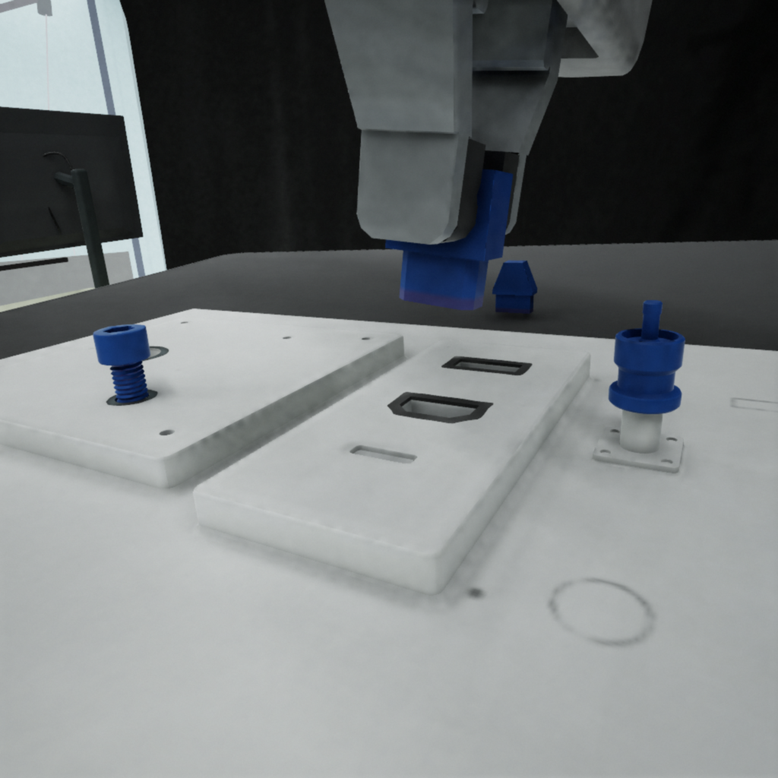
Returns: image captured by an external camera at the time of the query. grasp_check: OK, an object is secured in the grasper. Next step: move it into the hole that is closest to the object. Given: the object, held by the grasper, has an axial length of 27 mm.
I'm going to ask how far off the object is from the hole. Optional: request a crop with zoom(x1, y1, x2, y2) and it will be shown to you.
zoom(290, 140, 650, 500)
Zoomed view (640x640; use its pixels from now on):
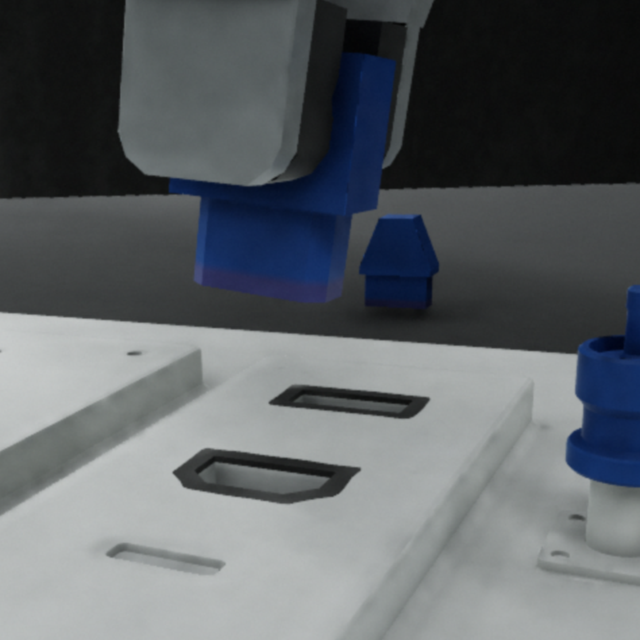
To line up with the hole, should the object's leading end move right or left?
left
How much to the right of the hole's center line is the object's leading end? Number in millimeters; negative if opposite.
1
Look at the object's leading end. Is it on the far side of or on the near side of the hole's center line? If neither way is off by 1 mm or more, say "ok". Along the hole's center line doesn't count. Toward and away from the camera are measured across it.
near side
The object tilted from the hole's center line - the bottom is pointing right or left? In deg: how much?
7° left
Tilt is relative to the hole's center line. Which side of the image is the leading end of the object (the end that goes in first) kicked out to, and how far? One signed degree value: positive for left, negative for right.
7°
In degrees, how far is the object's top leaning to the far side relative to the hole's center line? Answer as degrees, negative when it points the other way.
1
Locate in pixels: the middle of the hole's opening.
(259, 475)
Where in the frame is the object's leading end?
(263, 289)
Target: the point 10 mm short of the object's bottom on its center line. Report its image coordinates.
(272, 204)
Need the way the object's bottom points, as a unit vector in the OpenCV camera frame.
[-0.08, 0.94, 0.32]
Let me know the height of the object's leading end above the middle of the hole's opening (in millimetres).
27
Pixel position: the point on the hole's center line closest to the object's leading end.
(254, 276)
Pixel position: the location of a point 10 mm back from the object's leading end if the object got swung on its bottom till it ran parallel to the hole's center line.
(262, 204)
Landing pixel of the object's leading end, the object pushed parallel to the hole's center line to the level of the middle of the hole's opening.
(267, 501)
